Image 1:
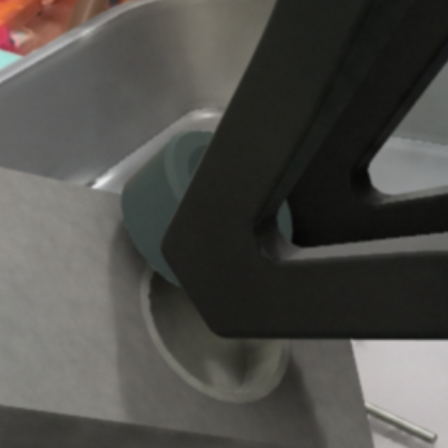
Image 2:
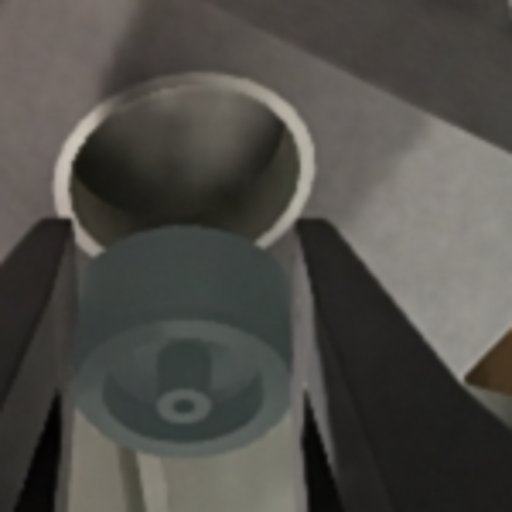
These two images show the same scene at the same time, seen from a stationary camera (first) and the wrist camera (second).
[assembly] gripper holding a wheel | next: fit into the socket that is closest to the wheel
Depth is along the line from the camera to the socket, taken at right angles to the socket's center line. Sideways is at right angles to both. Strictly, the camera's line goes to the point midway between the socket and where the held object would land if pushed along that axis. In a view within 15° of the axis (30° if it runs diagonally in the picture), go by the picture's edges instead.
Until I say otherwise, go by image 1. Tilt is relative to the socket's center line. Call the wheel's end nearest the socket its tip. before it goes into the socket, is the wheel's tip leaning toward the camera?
yes
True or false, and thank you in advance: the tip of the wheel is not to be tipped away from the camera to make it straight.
False
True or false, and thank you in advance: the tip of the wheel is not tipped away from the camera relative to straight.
True
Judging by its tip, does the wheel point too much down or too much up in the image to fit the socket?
down
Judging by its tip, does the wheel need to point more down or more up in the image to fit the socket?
up
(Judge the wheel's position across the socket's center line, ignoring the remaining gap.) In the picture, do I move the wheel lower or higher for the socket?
Move it lower in the picture.
